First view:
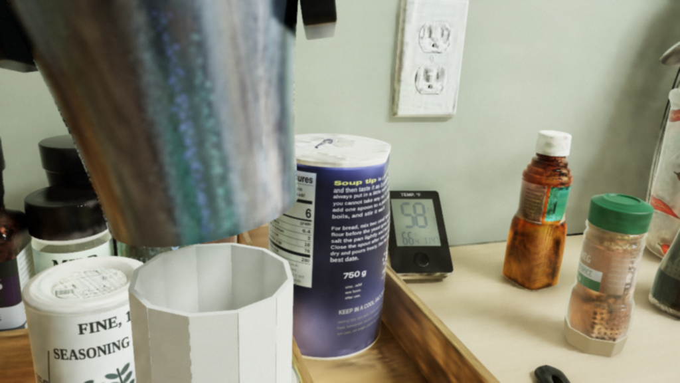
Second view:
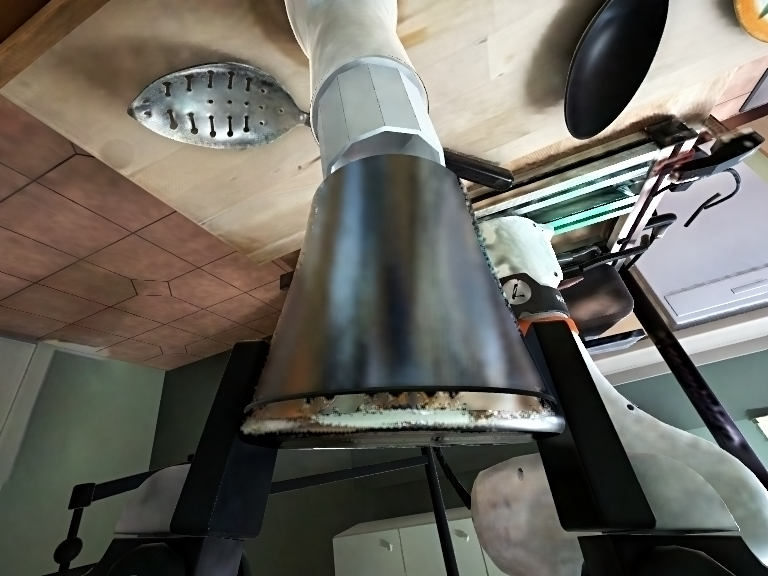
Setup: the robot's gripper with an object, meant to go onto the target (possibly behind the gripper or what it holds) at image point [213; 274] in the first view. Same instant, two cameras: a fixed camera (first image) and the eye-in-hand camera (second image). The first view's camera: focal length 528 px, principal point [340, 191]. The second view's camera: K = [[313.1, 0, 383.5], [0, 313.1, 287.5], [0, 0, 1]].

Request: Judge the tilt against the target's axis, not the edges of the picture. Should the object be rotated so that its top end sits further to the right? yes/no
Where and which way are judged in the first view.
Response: yes
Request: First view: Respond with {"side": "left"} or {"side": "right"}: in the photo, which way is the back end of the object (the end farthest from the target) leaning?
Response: {"side": "left"}
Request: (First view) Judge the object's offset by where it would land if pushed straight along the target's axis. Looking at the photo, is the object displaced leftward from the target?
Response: Yes
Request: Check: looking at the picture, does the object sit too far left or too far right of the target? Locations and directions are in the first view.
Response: Too far left
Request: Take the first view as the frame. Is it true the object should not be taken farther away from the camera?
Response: Yes
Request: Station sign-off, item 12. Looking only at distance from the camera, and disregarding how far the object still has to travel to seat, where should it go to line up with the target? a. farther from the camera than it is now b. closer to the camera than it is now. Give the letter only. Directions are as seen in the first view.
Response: b
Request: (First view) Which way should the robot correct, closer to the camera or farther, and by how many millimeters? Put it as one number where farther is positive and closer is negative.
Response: -3.0 mm
